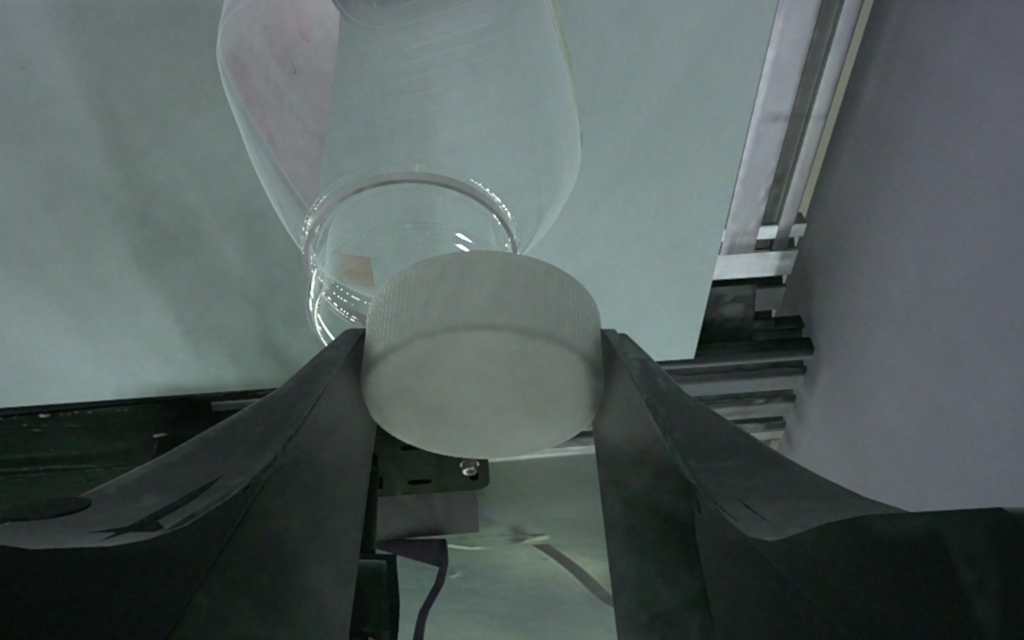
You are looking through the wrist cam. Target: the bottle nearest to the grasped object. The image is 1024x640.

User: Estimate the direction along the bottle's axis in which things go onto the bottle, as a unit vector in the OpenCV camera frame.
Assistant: [-0.08, -0.73, 0.68]

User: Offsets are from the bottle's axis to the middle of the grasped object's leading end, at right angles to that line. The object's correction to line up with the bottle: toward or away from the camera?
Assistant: Away

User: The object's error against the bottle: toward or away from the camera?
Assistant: Toward

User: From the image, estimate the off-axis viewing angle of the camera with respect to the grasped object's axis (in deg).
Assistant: 52.2°

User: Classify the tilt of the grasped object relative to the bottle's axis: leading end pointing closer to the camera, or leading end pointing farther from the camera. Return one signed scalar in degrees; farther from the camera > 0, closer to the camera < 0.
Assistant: -4.6

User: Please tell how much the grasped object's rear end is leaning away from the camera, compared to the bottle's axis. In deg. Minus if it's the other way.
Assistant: 4.6

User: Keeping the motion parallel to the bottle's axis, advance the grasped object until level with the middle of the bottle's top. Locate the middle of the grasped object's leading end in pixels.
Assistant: (482, 310)

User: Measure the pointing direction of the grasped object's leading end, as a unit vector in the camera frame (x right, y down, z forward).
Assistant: [0.00, -0.78, 0.62]

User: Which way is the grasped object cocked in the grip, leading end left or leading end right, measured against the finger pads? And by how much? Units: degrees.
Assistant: 0.0°

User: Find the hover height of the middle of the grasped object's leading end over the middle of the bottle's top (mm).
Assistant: 4.8 mm

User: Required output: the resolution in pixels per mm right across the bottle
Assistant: 5.3

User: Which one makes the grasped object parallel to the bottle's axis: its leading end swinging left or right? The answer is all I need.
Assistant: Left

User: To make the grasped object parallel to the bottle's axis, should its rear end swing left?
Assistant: No

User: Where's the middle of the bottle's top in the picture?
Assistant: (412, 320)

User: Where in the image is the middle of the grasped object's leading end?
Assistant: (484, 329)

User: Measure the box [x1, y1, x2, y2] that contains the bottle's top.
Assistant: [312, 248, 509, 381]
